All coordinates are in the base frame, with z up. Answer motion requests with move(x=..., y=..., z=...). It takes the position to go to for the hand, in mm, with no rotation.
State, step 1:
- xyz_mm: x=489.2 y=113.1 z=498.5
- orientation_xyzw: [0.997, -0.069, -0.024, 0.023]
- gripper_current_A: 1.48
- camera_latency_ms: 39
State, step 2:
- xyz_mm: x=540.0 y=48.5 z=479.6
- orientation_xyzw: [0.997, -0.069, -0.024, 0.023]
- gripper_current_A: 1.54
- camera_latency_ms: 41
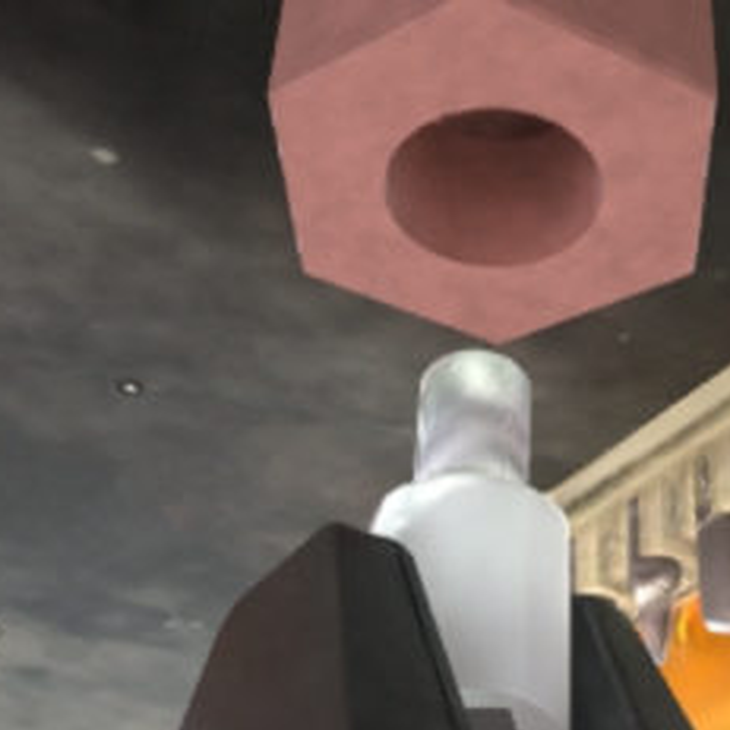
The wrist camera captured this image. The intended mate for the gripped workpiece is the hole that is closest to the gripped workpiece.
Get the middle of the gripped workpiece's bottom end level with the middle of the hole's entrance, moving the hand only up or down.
move(x=540.0, y=48.5, z=454.4)
